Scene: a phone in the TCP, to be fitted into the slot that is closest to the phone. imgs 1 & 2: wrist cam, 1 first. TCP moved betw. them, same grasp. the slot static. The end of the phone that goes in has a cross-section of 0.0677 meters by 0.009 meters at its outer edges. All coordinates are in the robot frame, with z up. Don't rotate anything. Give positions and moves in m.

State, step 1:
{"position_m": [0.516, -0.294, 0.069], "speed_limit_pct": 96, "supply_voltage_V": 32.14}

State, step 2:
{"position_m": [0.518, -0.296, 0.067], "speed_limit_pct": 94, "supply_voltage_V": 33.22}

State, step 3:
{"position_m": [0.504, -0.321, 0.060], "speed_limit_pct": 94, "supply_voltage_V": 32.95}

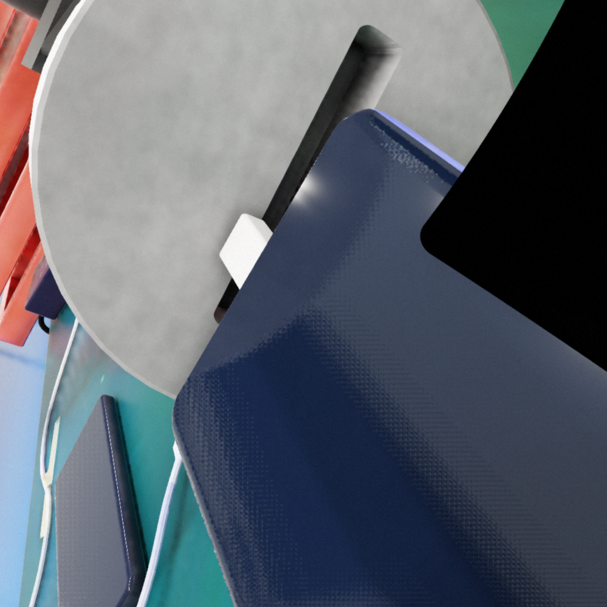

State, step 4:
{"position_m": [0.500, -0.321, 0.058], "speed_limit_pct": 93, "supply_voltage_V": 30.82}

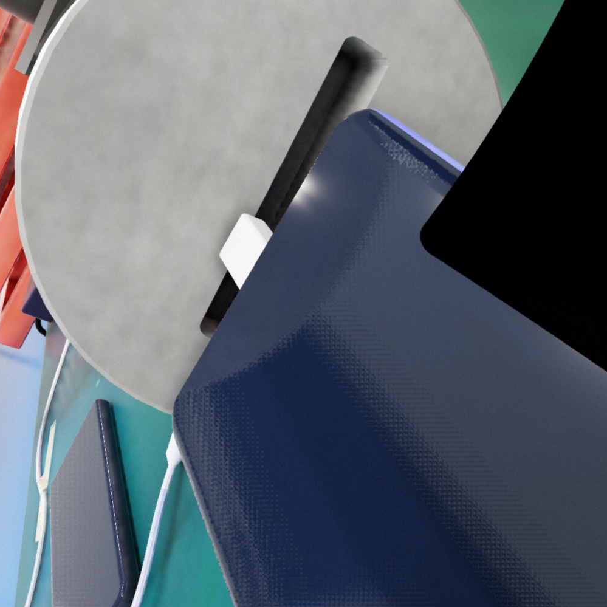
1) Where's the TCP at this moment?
[0.500, -0.321, 0.058]
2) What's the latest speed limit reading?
93%
